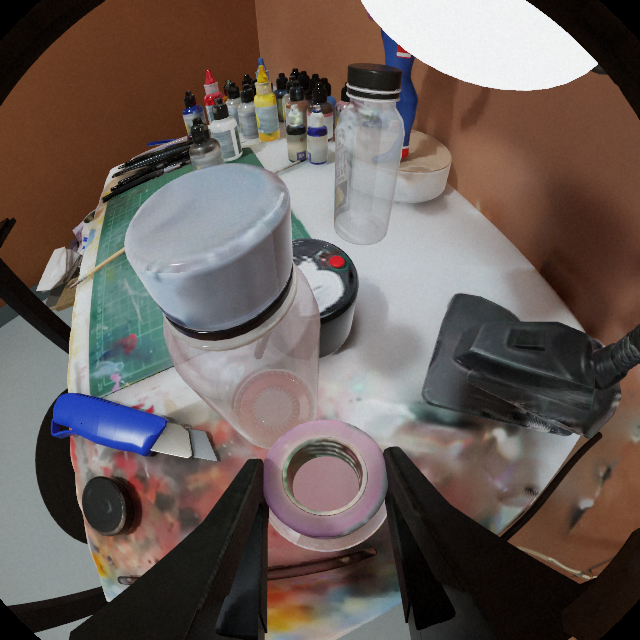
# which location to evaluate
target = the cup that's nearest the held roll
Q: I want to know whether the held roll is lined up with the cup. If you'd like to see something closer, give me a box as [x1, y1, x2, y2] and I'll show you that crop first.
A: [170, 330, 430, 590]
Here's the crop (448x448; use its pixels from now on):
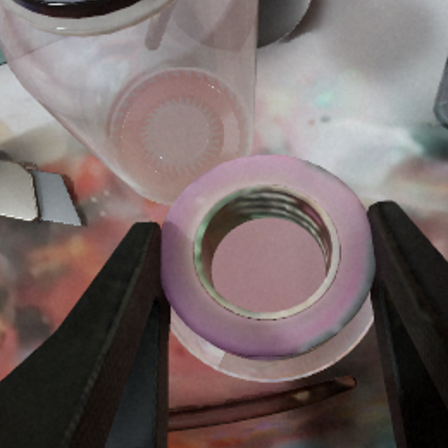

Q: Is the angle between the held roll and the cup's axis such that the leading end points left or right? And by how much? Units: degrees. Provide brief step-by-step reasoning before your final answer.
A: Leading end at (268, 269)
10 mm back along its center line: (267, 258)
If it were straight, that would be at (268, 270)
The difference has a component of 1.0 px left
At about 4.95 px/mm, that's 1.0 / 4.95 = 0.2 mm
Its rear end leans asin(0.2 / 10) = 1° that way, so its leading end points right
=> 1° right

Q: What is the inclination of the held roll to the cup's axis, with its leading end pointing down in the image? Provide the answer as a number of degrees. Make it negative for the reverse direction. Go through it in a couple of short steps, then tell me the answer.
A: Leading end at (268, 269)
10 mm back along its center line: (267, 258)
If it were straight, that would be at (268, 270)
The difference has a component of 11.5 px up in the image
At about 4.7 px/mm, that's 11.5 / 4.7 = 2.4 mm
Its rear end leans asin(2.4 / 10) = 14° that way, so its leading end points down in the image
=> 14

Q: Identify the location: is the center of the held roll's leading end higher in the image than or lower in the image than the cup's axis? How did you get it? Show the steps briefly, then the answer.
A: Leading end at (268, 269), cup at (270, 273)
Gap along the axis ≈ 6.9 mm
Pushed straight in, it lands at (268, 268)
Its miss has a component of 4.7 px up in the image
Scale that way ≈ 4.07 px/mm
Offset = 4.7 / 4.07 = 1.2 mm
=> Higher
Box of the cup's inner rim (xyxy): [158, 166, 382, 377]
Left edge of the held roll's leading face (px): (172, 266)
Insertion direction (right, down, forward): [0.02, 0.52, 0.85]
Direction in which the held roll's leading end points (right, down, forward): [0.04, 0.71, 0.70]
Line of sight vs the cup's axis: 2°
